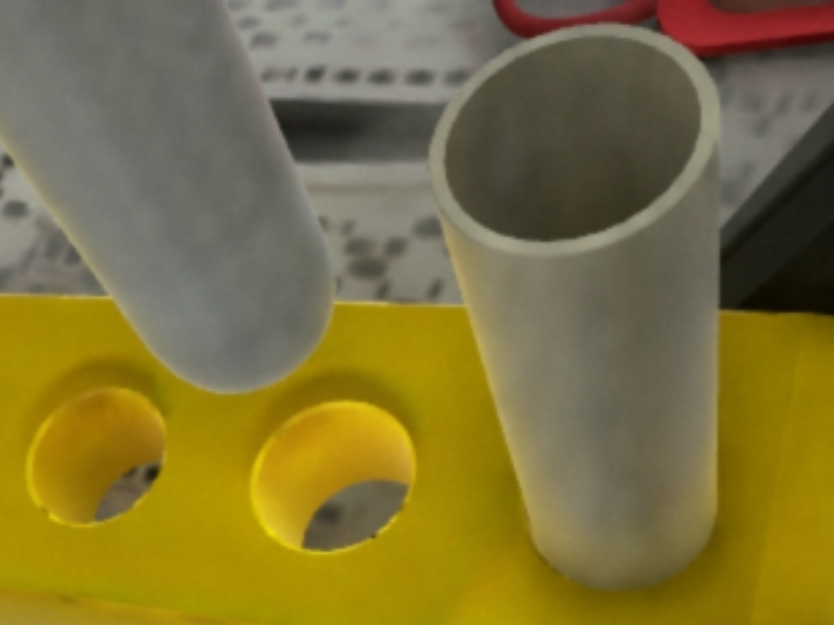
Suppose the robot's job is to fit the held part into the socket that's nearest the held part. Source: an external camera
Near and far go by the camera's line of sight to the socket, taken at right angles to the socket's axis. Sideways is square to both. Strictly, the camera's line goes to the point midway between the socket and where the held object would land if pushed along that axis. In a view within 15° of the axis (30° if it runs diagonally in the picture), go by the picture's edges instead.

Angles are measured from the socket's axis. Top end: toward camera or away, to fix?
toward
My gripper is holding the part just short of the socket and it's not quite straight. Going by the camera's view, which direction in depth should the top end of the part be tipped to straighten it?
Toward the camera
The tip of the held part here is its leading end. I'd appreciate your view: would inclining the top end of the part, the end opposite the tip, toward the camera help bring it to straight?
Yes
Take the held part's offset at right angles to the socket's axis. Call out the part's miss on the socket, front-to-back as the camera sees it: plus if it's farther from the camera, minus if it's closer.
-2.2 mm
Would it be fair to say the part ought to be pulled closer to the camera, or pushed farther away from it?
pushed
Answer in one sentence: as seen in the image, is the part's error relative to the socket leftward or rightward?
Its error is rightward.
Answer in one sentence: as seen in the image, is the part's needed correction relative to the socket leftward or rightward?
Its needed correction is leftward.
